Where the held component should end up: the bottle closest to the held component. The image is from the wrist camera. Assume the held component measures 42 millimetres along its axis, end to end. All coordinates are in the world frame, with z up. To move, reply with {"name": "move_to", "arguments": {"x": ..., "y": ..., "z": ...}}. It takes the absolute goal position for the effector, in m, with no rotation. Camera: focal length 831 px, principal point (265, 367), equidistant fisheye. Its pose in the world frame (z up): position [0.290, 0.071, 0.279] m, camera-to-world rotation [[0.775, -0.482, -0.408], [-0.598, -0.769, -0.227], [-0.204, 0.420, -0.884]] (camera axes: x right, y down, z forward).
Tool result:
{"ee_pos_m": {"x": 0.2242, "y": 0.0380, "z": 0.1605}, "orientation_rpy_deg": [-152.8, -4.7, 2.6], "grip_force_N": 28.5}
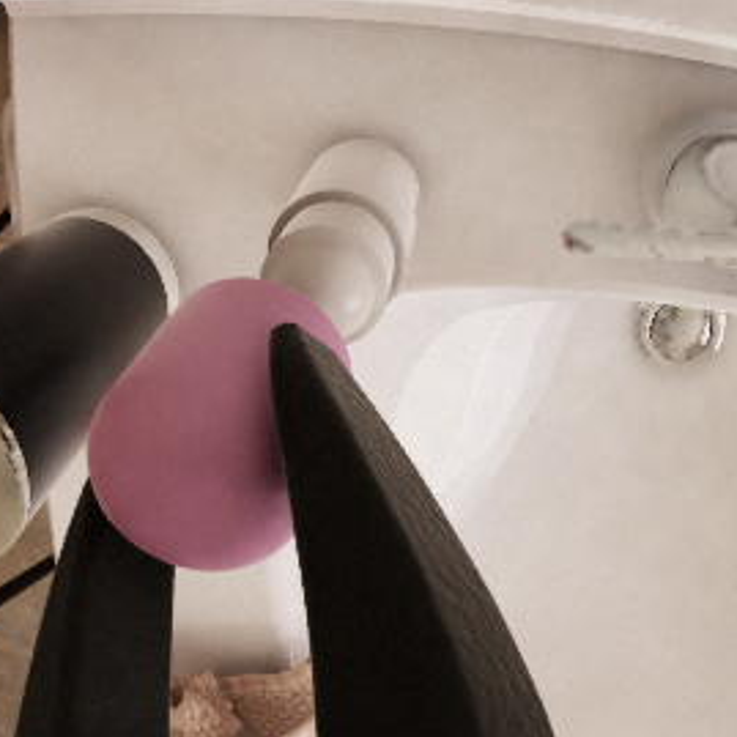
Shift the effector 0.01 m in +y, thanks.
{"name": "move_to", "arguments": {"x": 0.2242, "y": 0.0480, "z": 0.1605}}
